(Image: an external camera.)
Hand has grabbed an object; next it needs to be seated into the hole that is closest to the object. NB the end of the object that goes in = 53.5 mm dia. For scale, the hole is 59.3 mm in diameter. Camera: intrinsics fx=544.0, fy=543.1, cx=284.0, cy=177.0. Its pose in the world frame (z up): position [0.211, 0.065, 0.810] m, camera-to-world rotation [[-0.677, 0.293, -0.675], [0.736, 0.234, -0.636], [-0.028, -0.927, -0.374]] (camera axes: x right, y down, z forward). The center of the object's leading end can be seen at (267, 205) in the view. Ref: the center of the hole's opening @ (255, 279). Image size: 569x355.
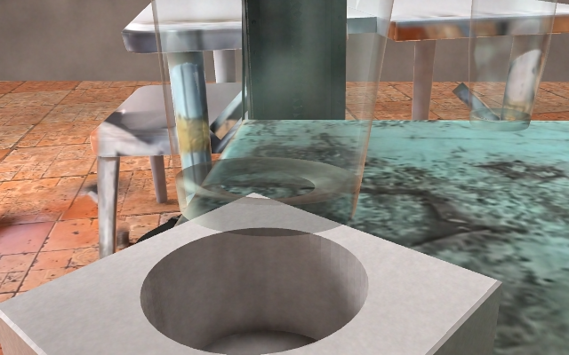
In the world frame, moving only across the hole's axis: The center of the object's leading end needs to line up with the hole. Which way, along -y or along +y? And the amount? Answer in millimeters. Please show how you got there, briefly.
Move right ≈ -4.2 mm, along [-0.72, 0.69, 0.00]
Move farther from the camera ≈ -4.5 mm, along [-0.69, -0.72, 0.00]
y: -4.2 × 0.69 + -4.5 × -0.72 = 0.3 mm
Answer: +y, 0.3 mm
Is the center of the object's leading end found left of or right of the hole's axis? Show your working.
Leading end at (267, 205), hole at (255, 279)
Gap along the axis ≈ 19.1 mm
Pushed straight in, it lands at (270, 269)
Its miss has a component of 15.7 px right
Scale that way ≈ 3.73 px/mm
Offset = 15.7 / 3.73 = 4.2 mm
Answer: right
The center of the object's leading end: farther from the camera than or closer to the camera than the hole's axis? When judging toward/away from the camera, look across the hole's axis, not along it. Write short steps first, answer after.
Leading end at (267, 205), hole at (255, 279)
Gap along the axis ≈ 19.1 mm
Pushed straight in, it lands at (270, 269)
Its miss has a component of 9.0 px farther from the camera
Scale that way ≈ 2.0 px/mm
Offset = 9.0 / 2.0 = 4.5 mm
Answer: farther
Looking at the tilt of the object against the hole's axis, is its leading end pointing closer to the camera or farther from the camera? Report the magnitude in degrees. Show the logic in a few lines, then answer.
If it were straight, the object would be seen about 65° from end-on
It's seen about 72° from end-on
Its upper end leans 72 - 65 = 7° farther from the camera, so its leading end points closer to the camera
Answer: closer, 7 deg
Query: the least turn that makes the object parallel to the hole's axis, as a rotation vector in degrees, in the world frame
[-2, 8, 0]
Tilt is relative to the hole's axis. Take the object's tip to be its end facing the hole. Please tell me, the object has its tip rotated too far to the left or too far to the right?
Too far to the left.
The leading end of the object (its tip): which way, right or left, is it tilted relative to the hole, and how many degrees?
Left, 4°
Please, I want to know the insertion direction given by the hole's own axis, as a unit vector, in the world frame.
[0.00, 0.00, -1.00]
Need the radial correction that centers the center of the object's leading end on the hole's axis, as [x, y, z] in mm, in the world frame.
[6.1, 0.3, 0.0]
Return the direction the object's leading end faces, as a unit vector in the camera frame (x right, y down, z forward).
[-0.04, 0.96, 0.26]
